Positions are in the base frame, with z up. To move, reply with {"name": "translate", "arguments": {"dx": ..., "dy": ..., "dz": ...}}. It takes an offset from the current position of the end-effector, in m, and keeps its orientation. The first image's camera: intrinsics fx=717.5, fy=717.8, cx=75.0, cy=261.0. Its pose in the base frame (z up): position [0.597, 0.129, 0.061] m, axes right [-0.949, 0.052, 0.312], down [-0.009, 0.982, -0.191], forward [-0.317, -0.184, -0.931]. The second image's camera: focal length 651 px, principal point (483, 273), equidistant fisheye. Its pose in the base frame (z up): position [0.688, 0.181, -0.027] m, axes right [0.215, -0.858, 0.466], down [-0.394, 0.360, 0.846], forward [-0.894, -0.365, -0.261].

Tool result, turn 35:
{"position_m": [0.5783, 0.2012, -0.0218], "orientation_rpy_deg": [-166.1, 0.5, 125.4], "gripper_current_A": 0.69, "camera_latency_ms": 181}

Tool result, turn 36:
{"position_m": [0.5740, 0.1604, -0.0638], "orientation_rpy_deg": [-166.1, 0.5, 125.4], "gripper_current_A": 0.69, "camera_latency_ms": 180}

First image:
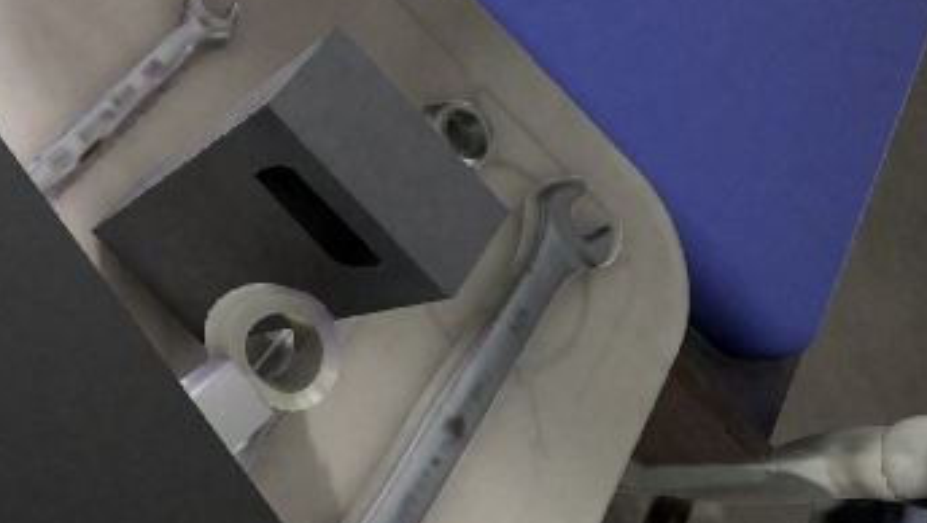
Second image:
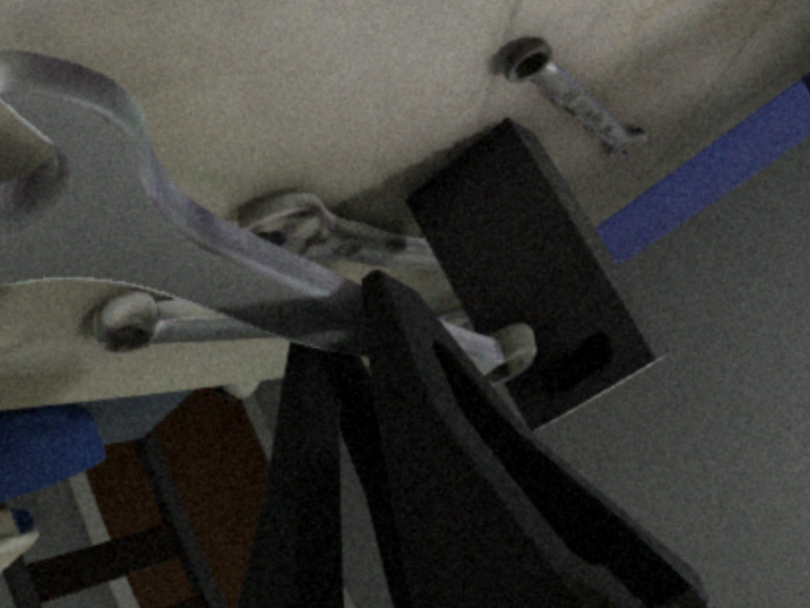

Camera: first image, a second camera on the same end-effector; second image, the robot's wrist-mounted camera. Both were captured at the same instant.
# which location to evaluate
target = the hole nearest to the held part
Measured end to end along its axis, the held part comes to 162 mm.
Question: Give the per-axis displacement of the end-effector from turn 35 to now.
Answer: [-0.0043, -0.0408, -0.0420]

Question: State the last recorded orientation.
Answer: [-166.1, 0.5, 125.4]

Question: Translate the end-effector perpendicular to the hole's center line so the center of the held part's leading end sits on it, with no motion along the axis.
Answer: {"name": "translate", "arguments": {"dx": 0.0101, "dy": -0.0102, "dz": 0.0086}}
